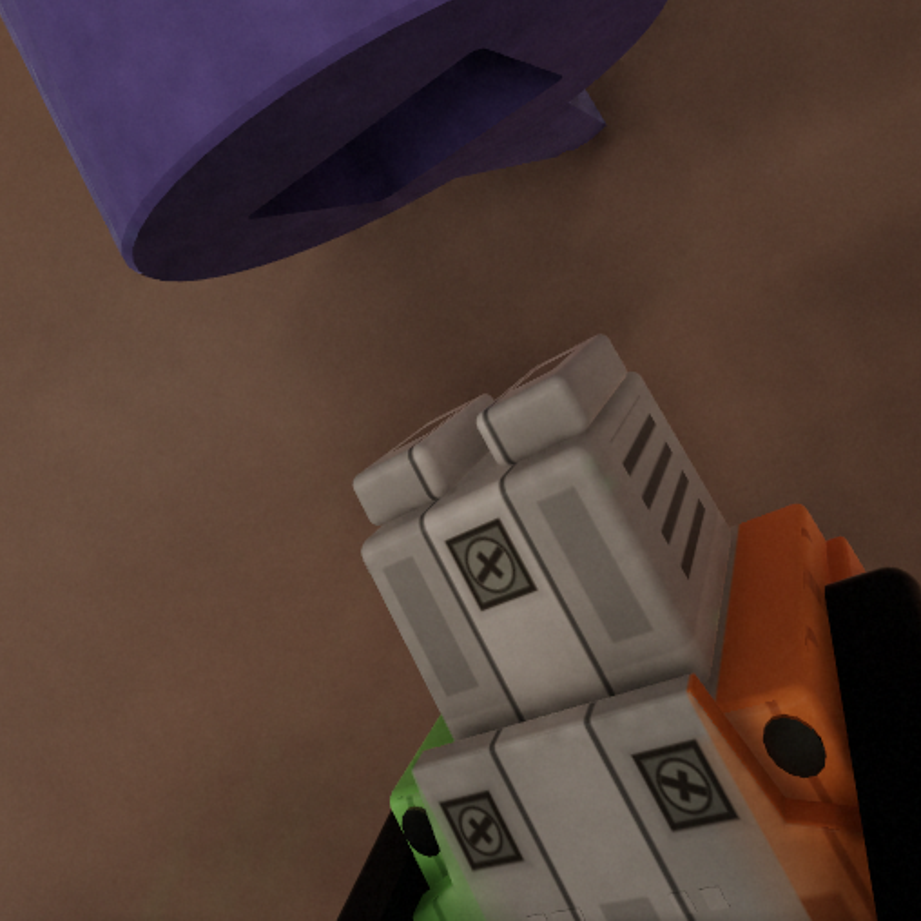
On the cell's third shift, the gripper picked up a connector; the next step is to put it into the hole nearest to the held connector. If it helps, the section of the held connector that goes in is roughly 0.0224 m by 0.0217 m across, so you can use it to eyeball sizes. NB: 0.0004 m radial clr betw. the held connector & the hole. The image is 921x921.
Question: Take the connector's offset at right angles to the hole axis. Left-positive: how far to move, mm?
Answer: -6.5 mm

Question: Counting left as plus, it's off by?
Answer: 6.5 mm

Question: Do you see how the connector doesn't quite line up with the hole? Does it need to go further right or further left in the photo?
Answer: It needs to go further right.

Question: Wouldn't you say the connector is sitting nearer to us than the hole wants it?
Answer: No
